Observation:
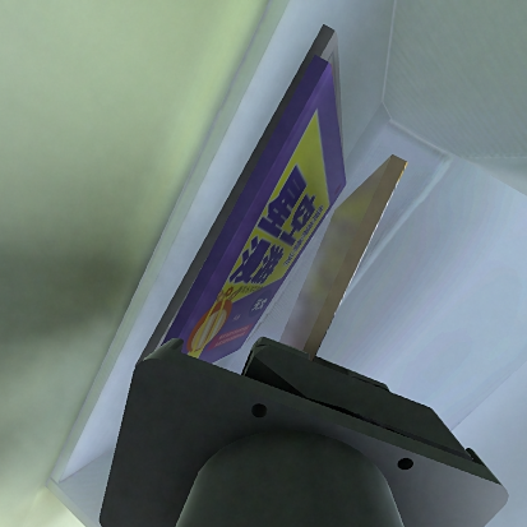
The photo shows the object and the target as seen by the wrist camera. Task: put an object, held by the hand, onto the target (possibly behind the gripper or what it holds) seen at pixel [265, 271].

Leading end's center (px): (292, 330)
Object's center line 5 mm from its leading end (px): (298, 332)
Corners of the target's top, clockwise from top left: (331, 63), (346, 183), (240, 349), (147, 398)
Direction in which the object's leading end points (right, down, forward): [-0.93, -0.37, -0.08]
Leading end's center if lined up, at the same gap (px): (311, 305)
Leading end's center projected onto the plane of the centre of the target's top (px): (246, 295)
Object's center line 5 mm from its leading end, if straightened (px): (297, 333)
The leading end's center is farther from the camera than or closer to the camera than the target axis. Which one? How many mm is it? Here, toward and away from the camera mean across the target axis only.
Can't tell exactly from this view: somewhere between 12 mm closer and 2 mm farther. A closer look or another angle would help.
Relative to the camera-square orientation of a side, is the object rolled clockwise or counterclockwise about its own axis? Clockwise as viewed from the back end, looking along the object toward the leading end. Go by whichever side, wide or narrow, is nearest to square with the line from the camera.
Counterclockwise
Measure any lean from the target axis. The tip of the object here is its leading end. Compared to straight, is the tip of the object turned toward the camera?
Yes
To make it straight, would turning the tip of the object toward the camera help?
No
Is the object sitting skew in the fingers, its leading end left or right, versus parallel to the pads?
Left
